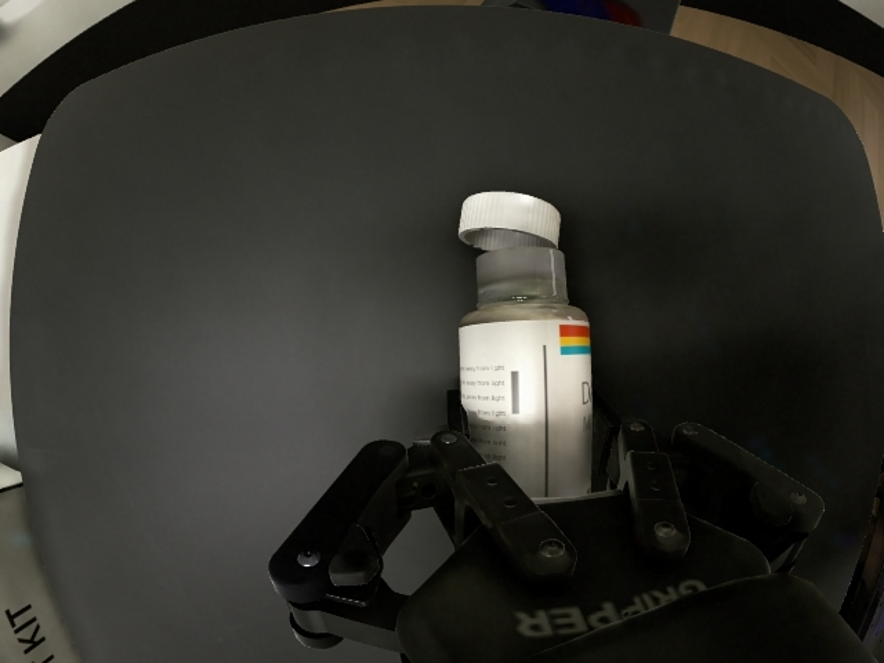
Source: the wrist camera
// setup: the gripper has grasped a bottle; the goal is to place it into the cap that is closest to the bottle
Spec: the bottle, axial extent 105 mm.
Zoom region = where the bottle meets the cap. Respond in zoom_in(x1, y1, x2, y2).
zoom_in(350, 120, 820, 590)
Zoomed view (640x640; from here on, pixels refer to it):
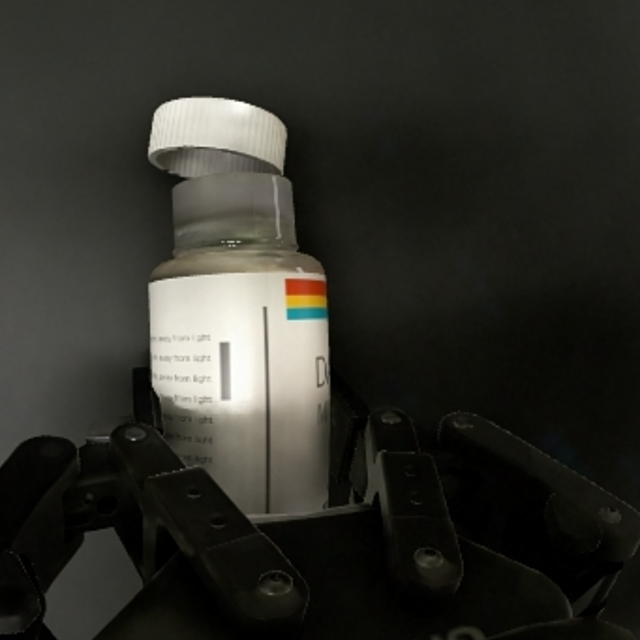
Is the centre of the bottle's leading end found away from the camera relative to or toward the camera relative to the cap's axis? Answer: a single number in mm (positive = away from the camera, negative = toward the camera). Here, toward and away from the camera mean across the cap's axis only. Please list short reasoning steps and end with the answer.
Leading end at [231, 188], cap at [214, 167]
Gap along the axis ≈ 5.6 mm
Pushed straight in, it lands at [234, 170]
Its miss has a component of 0.2 px toward the camera
Scale that way ≈ 0.88 px/mm
Offset = 0.2 / 0.88 = 0.2 mm
Answer: -0.2
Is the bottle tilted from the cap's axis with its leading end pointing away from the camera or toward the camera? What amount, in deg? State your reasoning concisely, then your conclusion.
If it were straight, the bottle would be seen about 77° from end-on
It's seen about 76° from end-on
Its rear end leans 77 - 76 = 1° toward the camera, so its leading end points away from the camera
Answer: 1° away
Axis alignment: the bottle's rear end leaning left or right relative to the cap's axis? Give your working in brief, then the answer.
Leading end at [231, 188]
50 mm back along its center line: [240, 363]
If it were straight, that would be at [207, 361]
The difference has a component of 32.7 px right
At about 3.51 px/mm, that's 32.7 / 3.51 = 9.3 mm
Its rear end leans asin(9.3 / 50) = 11° that way, so its leading end points left
Answer: right
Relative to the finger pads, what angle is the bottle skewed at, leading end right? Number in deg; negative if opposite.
-1
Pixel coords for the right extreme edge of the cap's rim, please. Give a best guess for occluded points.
[274, 176]
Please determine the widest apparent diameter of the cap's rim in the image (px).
119
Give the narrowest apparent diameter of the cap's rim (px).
31
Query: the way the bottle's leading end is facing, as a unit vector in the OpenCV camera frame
[-0.03, -1.00, 0.08]
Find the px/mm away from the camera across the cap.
0.9
